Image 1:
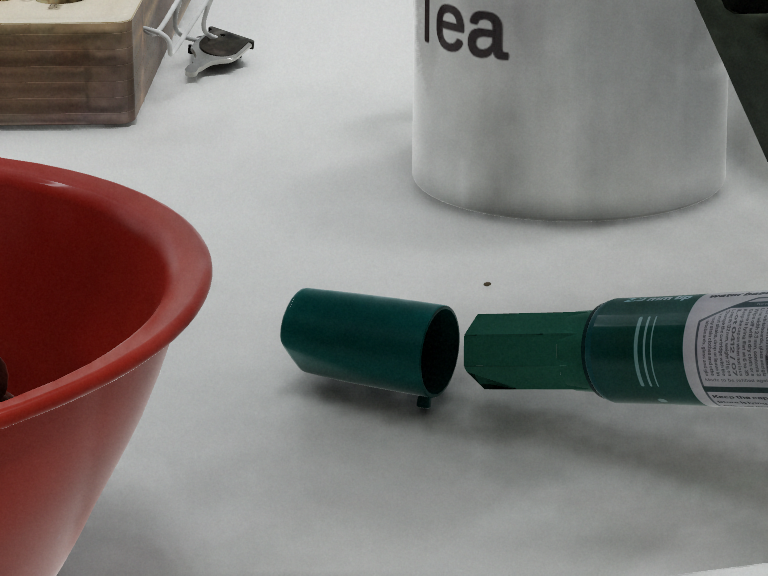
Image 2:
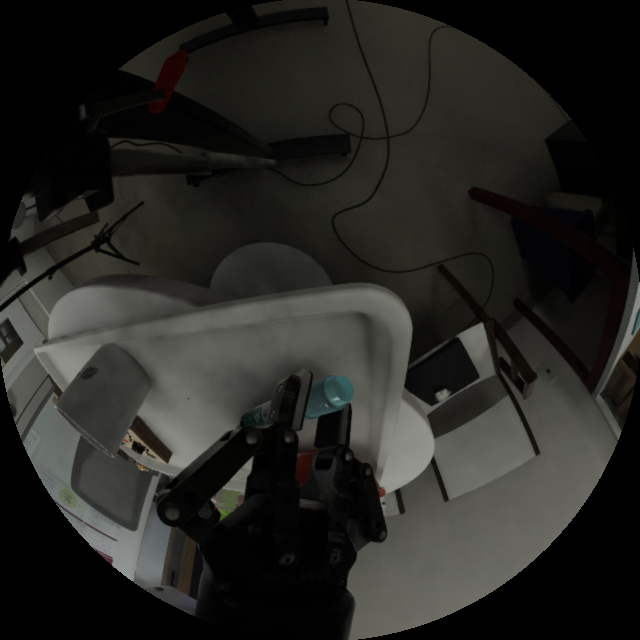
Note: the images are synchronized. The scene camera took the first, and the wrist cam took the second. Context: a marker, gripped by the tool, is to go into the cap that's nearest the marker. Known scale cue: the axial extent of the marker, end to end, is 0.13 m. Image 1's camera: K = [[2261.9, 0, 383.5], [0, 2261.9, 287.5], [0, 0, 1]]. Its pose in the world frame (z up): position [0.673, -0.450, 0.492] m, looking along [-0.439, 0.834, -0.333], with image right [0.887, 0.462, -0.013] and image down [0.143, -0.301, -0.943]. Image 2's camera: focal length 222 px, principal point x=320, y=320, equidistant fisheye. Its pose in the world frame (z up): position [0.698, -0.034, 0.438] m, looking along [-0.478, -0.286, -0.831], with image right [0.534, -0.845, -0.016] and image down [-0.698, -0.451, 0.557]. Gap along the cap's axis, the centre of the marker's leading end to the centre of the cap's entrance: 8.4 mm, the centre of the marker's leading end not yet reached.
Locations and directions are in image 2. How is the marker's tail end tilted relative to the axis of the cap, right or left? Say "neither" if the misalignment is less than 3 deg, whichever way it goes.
Right
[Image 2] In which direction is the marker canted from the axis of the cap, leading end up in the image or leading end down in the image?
Up
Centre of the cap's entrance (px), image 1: x=439, y=351
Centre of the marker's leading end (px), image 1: x=486, y=351
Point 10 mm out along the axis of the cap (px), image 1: x=485, y=359
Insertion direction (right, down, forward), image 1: [-0.89, -0.14, 0.44]
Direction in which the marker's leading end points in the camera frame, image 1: [-0.77, 0.03, 0.63]
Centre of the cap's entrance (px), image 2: x=248, y=424
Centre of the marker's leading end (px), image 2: x=247, y=420
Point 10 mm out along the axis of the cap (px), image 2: x=251, y=421
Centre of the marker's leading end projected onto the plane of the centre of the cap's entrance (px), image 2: x=245, y=423
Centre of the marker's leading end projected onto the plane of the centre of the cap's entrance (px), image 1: x=447, y=345
